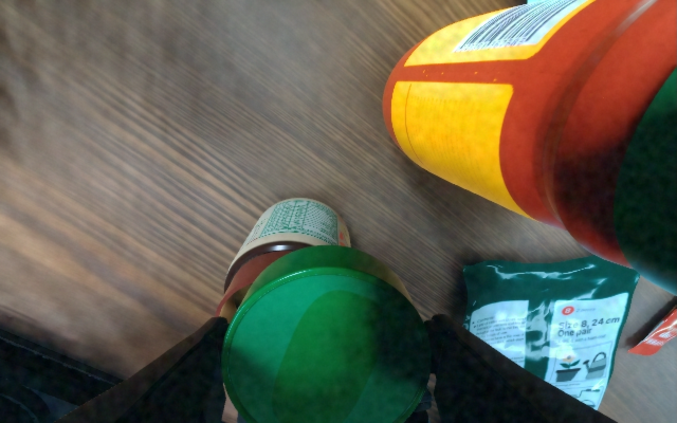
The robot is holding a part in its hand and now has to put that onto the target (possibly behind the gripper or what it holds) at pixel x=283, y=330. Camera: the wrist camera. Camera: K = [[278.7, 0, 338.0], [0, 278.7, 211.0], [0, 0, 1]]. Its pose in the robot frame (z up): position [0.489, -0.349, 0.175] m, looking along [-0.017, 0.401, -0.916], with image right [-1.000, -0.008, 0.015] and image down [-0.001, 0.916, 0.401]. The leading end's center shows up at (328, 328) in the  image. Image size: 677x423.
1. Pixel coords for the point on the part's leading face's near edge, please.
(339, 245)
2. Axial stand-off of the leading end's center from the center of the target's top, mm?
10.5 mm
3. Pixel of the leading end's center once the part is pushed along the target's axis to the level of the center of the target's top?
(328, 308)
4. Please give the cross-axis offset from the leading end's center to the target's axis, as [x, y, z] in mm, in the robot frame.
[19.7, 12.3, 0.0]
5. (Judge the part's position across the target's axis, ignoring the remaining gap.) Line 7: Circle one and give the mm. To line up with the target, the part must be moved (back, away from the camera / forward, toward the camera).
Back, away from the camera, 14.7 mm
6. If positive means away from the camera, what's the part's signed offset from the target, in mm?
-14.7 mm
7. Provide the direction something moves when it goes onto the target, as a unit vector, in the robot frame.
[0.00, 0.00, -1.00]
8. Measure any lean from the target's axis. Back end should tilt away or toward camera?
away
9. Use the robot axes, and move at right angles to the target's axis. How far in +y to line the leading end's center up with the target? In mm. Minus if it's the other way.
12.3
